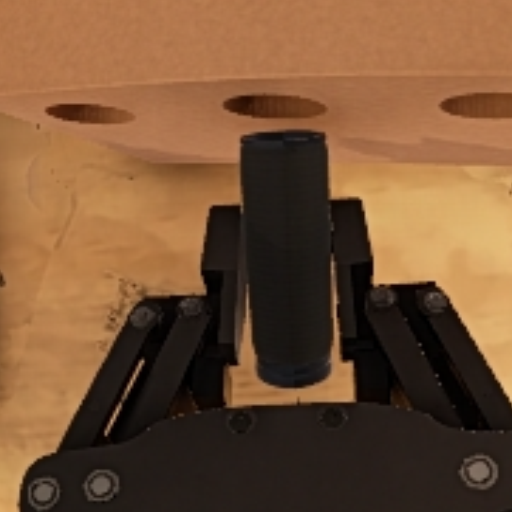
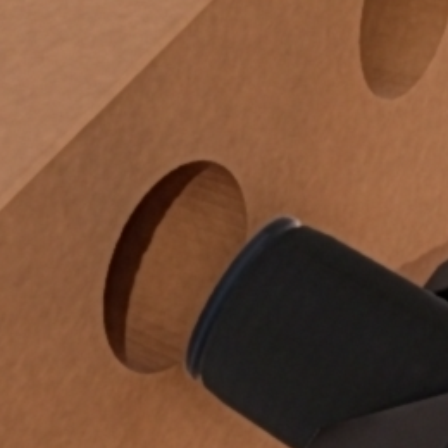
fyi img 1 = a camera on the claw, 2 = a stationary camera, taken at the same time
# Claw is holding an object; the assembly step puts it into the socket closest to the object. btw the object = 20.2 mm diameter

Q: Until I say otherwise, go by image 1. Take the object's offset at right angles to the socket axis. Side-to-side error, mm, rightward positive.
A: 2 mm
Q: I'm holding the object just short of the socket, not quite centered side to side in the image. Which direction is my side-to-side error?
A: Rightward.
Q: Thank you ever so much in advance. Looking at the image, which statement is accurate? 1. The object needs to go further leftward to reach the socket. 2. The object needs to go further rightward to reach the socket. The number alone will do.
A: 1
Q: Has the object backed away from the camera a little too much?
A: Yes
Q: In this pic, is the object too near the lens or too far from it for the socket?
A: Too far
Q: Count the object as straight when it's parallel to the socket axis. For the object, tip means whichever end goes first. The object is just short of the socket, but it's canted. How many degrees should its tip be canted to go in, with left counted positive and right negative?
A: -5°
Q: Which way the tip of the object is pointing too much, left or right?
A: It points too much to the left.
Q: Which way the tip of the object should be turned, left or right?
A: It should be turned to the right.
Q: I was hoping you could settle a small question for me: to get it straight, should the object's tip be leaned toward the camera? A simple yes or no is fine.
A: No
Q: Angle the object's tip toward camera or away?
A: away
